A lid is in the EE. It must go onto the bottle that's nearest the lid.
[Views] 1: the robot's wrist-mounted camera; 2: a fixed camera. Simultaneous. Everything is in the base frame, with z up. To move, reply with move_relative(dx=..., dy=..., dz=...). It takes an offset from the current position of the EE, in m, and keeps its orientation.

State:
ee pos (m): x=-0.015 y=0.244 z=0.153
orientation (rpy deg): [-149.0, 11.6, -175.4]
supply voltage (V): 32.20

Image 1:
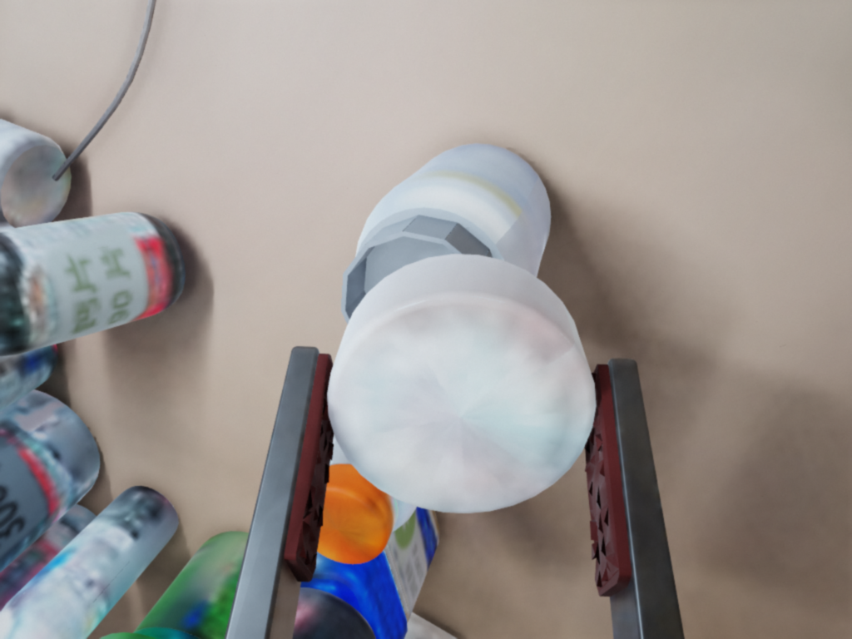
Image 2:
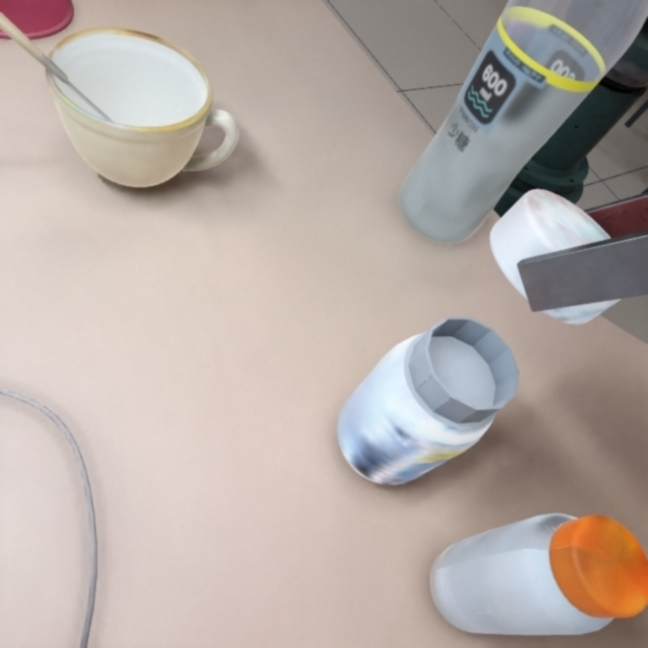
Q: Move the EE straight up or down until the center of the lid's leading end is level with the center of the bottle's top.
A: move_relative(dx=0.000, dy=0.000, dz=-0.040)
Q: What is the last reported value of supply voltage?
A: 32.20 V
